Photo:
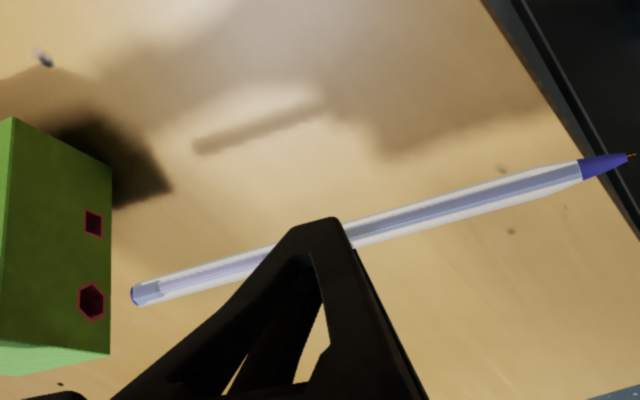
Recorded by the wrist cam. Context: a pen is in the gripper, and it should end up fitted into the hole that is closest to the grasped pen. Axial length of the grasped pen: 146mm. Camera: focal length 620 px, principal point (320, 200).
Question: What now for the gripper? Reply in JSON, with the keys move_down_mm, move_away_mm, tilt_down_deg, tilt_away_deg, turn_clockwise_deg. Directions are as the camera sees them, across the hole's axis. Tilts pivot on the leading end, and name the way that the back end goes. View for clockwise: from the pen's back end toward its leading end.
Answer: {"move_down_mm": -2.1, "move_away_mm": 1.7, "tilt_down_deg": 1, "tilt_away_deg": 0, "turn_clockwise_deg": 0}
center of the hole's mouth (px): (91, 301)
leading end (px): (136, 296)
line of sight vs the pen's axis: 53 deg
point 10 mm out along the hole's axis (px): (116, 295)
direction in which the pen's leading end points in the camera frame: [-0.90, 0.28, 0.33]
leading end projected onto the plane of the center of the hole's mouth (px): (89, 309)
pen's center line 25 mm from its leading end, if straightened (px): (204, 279)
